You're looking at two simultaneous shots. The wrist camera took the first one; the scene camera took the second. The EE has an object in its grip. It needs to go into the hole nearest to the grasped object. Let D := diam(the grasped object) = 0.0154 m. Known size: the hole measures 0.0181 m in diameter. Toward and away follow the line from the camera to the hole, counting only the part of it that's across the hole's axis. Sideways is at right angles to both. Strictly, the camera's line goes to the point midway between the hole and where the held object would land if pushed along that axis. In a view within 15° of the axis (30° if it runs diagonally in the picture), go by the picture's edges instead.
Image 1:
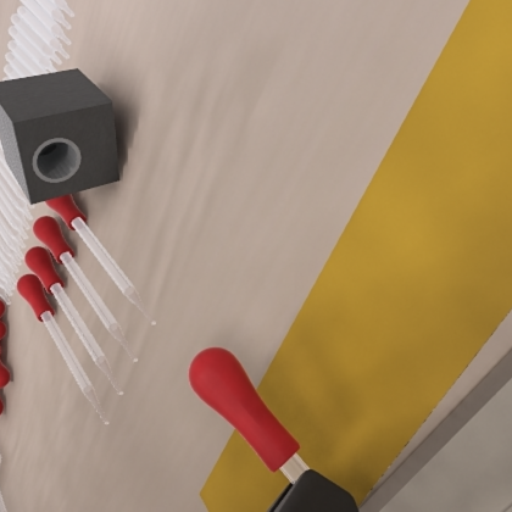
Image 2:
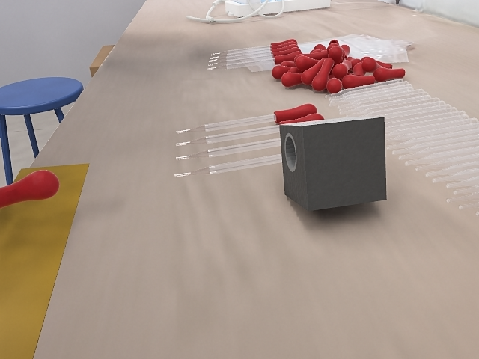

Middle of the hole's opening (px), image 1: (57, 160)
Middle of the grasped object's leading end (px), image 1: (197, 354)
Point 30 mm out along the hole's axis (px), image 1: (80, 193)
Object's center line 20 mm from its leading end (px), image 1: (243, 408)
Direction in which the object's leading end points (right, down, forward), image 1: [-0.65, -0.69, 0.32]
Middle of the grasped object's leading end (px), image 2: (55, 180)
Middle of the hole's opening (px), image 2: (290, 152)
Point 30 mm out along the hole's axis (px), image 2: (238, 158)
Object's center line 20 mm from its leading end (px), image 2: (23, 190)
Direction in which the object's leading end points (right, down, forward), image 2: [0.94, -0.27, -0.20]
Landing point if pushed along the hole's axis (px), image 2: (290, 152)
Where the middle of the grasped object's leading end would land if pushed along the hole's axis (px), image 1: (57, 161)
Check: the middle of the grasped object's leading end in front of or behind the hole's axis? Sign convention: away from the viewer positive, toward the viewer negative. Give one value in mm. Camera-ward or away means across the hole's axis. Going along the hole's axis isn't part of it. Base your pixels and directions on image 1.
0.5
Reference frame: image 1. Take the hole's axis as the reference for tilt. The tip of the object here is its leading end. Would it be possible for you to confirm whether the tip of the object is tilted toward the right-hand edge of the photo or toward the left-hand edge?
It is tilted toward the left-hand edge.
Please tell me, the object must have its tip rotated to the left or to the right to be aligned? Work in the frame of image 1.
To the right.
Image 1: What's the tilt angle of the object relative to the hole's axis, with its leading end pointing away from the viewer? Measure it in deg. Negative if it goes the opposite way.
-21.4
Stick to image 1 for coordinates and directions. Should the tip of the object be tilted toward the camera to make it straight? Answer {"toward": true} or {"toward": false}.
{"toward": false}
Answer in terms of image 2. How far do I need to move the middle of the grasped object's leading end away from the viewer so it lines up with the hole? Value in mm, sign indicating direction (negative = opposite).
-0.5
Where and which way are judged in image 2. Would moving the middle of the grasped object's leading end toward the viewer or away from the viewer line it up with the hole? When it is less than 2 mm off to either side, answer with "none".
none
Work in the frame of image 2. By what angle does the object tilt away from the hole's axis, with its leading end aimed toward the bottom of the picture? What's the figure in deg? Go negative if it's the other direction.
-9.5
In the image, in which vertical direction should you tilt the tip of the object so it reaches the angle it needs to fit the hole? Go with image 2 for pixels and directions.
Down
